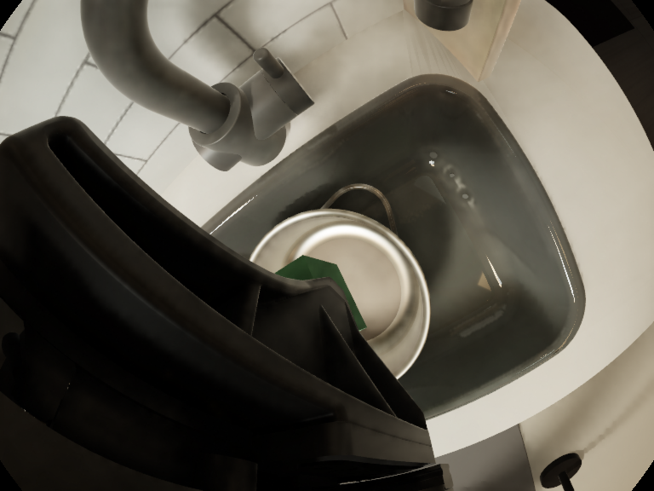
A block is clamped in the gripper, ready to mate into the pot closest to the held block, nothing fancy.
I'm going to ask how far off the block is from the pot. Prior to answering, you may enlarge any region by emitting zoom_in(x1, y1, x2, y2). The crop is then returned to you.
zoom_in(180, 70, 570, 460)
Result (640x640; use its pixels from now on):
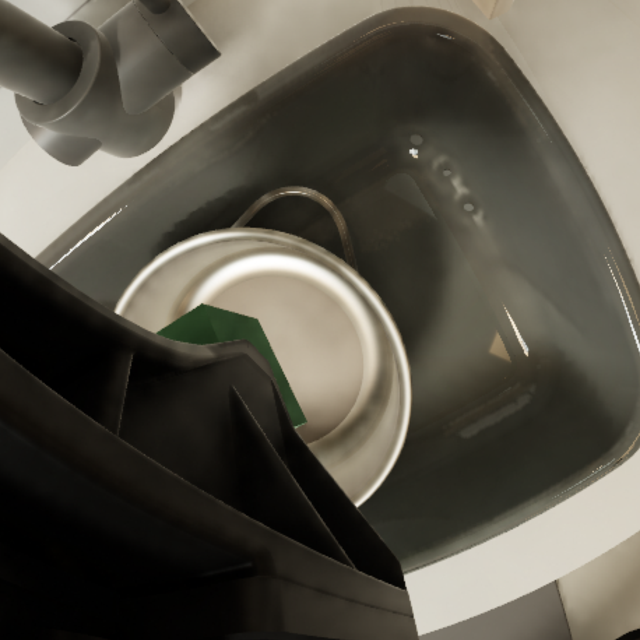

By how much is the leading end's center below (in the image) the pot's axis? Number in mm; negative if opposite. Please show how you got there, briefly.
Leading end at (249,386), pot at (240,398)
Gap along the axis ≈ 9.0 mm
Pushed straight in, it lands at (256,379)
Its miss has a component of 19.8 px toward the top of the picture
Scale that way ≈ 2.65 px/mm
Offset = 19.8 / 2.65 = 7.5 mm
=> -7.5

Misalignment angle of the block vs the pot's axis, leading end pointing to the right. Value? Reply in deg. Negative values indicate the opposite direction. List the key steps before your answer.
Leading end at (249,386)
10 mm back along its center line: (236,387)
If it were straight, that would be at (240,395)
The difference has a component of 4.3 px to the left
At about 3.04 px/mm, that's 4.3 / 3.04 = 1.4 mm
Its back end leans asin(1.4 / 10) = 8° that way, so its leading end points to the right
=> 8

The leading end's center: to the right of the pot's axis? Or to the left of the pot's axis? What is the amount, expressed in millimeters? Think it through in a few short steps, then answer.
Leading end at (249,386), pot at (240,398)
Gap along the axis ≈ 9.0 mm
Pushed straight in, it lands at (256,379)
Its miss has a component of 16.5 px to the right
Scale that way ≈ 2.69 px/mm
Offset = 16.5 / 2.69 = 6.1 mm
=> 6.1 mm right

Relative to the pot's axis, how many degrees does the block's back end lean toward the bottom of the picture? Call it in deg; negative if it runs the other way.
-13
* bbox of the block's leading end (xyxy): [197, 318, 307, 453]
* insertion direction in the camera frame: [0.30, -0.06, 0.95]
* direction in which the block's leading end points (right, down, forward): [0.43, 0.17, 0.89]
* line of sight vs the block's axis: 24°
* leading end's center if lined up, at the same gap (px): (232,405)
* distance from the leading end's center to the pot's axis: 9.7 mm
